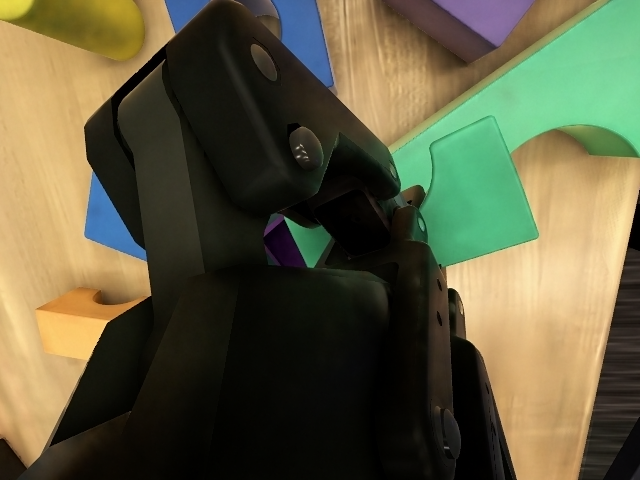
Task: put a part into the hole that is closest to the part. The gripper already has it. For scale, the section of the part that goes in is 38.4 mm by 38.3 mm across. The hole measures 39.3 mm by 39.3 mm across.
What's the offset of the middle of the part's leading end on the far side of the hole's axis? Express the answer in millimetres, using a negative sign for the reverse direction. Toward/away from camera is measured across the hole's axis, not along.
-8
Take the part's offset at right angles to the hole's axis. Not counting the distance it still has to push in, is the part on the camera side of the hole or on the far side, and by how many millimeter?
On the camera side, 8 mm.
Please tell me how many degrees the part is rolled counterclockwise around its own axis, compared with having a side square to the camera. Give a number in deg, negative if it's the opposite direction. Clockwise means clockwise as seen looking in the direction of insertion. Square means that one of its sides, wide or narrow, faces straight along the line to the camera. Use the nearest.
8
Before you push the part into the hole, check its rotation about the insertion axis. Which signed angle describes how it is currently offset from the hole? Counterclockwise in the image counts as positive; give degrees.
-8°
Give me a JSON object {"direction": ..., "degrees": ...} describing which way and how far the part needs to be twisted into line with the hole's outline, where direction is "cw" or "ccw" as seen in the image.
{"direction": "ccw", "degrees": 8}
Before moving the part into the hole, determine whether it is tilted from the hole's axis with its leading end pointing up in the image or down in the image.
Up
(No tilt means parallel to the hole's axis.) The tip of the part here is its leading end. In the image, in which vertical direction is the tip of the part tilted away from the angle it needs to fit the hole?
Up
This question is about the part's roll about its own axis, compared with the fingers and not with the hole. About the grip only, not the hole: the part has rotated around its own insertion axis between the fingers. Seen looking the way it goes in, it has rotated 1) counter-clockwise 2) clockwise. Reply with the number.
2
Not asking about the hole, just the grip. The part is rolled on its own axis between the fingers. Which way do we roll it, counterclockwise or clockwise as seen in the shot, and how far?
Counterclockwise, 10°
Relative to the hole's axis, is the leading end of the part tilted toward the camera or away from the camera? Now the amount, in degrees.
Toward, 1°
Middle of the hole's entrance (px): [304, 255]
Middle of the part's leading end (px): [319, 245]
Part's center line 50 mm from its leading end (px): [431, 201]
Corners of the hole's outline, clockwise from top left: [260, 239], [295, 209], [339, 268], [316, 310]
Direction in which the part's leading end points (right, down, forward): [-0.83, 0.33, 0.45]
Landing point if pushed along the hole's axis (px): [296, 259]
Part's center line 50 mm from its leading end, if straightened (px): [421, 182]
